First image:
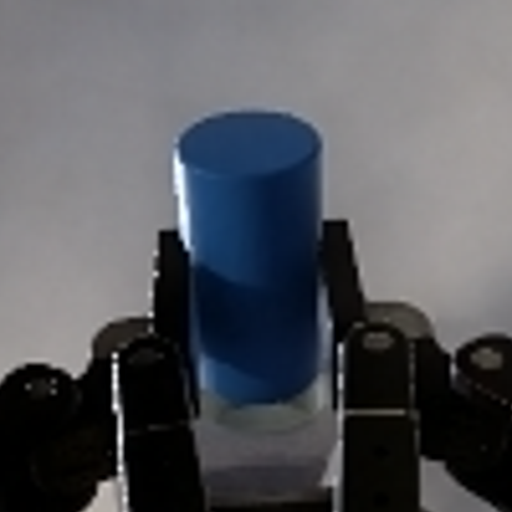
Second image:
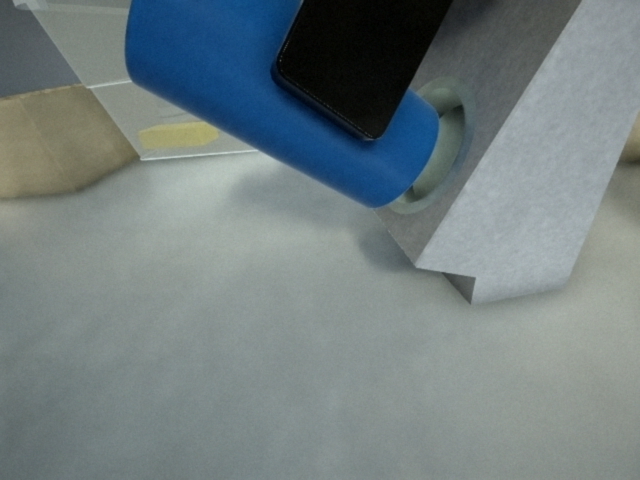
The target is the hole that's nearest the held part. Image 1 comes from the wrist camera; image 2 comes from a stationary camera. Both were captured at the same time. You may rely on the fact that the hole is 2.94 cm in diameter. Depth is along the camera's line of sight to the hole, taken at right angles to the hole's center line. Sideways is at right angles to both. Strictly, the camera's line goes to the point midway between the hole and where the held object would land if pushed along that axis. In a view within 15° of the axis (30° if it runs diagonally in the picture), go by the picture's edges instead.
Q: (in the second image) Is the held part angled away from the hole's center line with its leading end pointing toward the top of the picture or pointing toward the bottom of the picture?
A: down
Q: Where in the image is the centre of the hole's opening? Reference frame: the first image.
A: [261, 396]
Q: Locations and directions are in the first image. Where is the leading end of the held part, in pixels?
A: [259, 365]
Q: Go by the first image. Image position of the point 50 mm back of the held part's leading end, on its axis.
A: [249, 173]
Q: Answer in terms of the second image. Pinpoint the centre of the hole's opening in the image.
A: [417, 147]
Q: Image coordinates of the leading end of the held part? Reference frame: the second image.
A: [395, 159]
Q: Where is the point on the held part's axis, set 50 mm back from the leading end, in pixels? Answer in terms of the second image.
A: [201, 33]
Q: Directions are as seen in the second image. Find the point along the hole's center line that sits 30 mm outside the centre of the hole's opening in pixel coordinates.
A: [311, 110]
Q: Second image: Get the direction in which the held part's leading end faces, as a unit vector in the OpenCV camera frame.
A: [0.84, 0.37, 0.40]
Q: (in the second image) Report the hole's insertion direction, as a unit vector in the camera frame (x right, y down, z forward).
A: [0.91, 0.16, 0.37]
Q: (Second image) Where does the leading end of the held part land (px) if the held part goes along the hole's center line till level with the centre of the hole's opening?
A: [412, 164]
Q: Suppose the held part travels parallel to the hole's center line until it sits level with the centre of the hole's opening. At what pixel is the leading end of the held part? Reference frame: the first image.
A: [261, 387]
